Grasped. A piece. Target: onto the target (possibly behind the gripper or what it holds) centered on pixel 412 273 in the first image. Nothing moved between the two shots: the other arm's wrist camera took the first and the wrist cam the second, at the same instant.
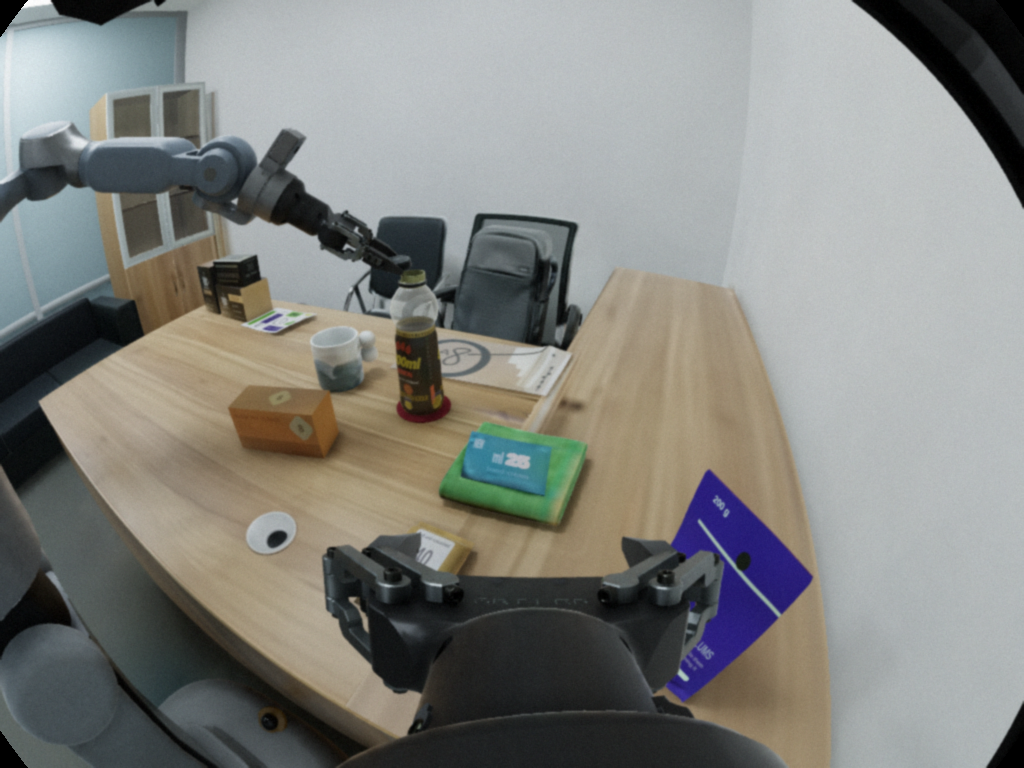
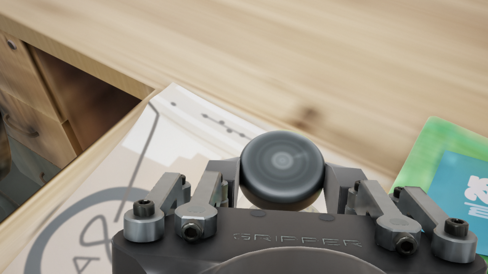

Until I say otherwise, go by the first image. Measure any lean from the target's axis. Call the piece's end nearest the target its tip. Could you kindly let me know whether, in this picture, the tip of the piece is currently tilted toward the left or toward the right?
The tip is tilted toward the right.

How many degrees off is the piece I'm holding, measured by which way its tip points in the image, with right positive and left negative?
3°

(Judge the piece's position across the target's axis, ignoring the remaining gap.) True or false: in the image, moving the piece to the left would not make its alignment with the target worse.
False

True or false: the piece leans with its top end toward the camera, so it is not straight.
True
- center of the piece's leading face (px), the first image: (397, 267)
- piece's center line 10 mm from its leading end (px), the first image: (396, 261)
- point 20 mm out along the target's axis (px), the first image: (412, 259)
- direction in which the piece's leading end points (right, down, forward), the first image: [0.01, 0.82, 0.57]
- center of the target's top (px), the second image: (284, 153)
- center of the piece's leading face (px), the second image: (280, 176)
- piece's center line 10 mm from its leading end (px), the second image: (281, 164)
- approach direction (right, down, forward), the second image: [0.05, 0.67, 0.74]
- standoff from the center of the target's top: 9 mm
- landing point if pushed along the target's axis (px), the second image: (280, 187)
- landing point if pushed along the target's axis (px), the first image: (397, 273)

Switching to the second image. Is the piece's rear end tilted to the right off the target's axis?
yes

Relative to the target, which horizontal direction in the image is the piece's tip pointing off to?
Left
